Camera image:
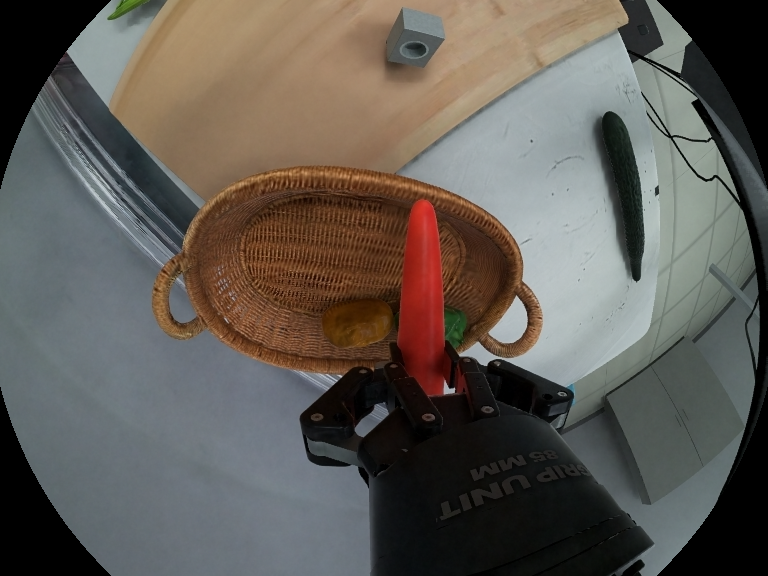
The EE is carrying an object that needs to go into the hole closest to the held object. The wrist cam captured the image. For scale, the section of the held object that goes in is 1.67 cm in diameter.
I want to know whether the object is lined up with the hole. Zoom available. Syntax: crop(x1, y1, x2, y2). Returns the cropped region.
crop(270, 20, 590, 340)
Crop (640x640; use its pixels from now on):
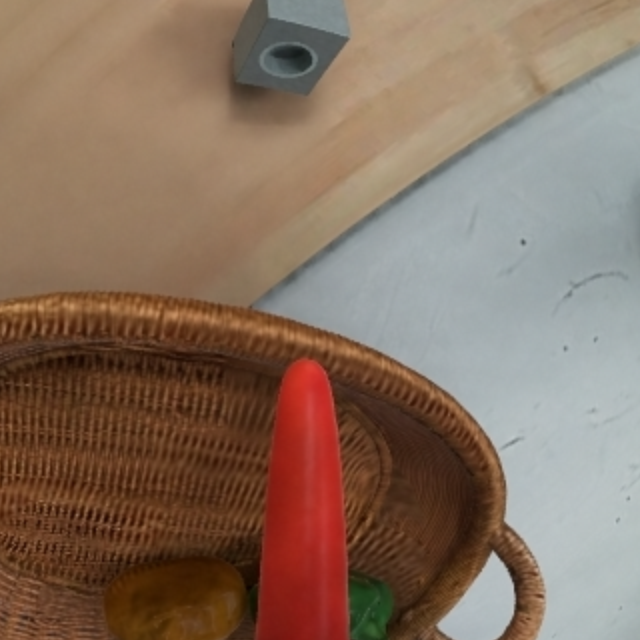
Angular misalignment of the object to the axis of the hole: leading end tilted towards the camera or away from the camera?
towards
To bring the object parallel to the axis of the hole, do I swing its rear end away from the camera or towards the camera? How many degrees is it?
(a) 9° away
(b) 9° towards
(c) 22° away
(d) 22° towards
b
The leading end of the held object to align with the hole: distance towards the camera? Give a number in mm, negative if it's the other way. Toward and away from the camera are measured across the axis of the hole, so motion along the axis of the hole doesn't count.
+2.4
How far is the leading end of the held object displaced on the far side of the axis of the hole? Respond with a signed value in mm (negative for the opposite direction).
+2.4
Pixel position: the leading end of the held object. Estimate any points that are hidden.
(305, 359)
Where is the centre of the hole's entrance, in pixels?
(288, 60)
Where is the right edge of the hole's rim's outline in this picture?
(312, 59)
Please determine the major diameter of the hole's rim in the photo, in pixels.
49 px
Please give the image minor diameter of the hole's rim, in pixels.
30 px
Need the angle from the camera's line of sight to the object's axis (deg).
86°
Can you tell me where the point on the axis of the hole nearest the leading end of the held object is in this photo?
(310, 357)
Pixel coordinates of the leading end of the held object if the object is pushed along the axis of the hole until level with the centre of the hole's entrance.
(284, 64)
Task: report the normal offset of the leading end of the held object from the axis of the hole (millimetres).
3.1 mm
